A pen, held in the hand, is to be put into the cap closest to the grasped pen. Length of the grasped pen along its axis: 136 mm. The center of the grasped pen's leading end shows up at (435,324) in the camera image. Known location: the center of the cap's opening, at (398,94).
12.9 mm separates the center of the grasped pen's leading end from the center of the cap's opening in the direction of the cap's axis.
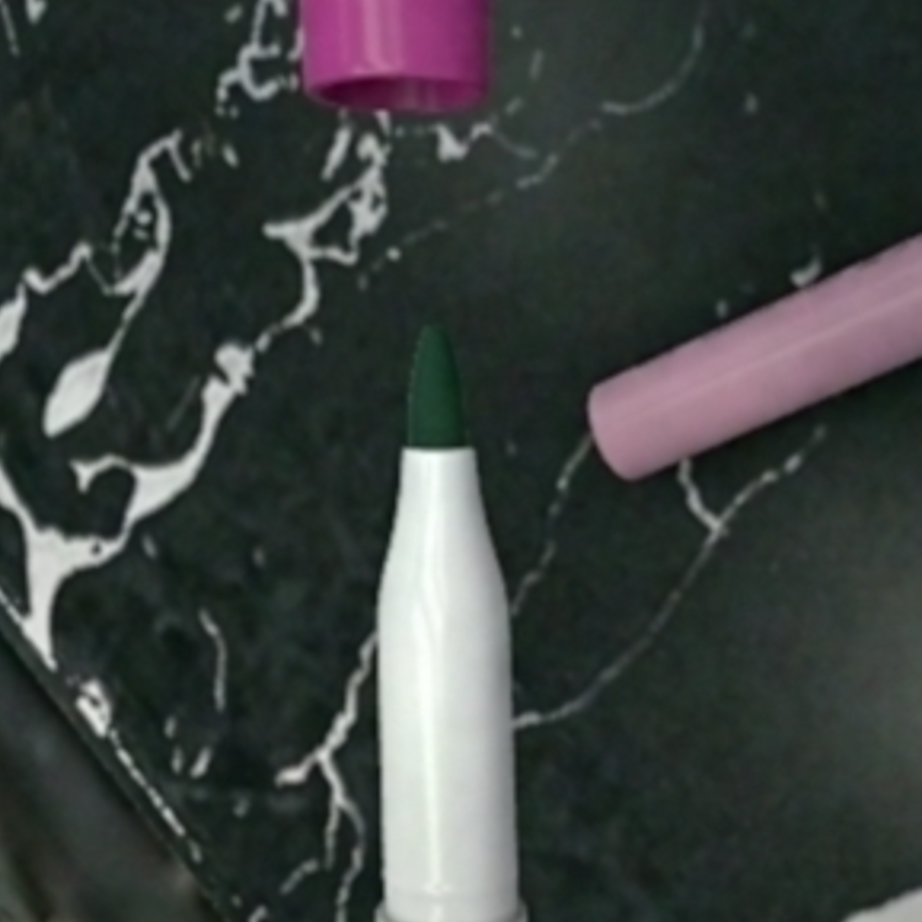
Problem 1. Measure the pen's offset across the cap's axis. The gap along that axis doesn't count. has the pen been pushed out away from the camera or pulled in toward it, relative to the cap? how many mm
pulled in toward the camera, 4.1 mm

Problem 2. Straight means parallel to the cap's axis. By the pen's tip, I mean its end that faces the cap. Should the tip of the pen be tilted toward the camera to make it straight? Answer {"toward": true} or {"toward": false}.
{"toward": false}

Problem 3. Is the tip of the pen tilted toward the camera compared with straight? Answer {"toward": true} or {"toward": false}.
{"toward": true}

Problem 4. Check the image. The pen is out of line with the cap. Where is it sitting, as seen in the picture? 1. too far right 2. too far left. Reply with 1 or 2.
1

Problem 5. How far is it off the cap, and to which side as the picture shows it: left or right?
1.7 mm to the right

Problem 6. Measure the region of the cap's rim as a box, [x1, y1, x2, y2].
[318, 78, 477, 110]

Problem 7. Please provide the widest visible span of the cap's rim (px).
159

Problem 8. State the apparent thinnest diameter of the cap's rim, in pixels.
32

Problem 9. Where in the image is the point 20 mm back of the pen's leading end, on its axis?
(444,666)

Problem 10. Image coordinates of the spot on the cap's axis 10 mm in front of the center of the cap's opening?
(405,278)

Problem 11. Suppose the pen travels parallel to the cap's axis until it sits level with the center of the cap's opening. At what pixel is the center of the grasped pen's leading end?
(427,80)
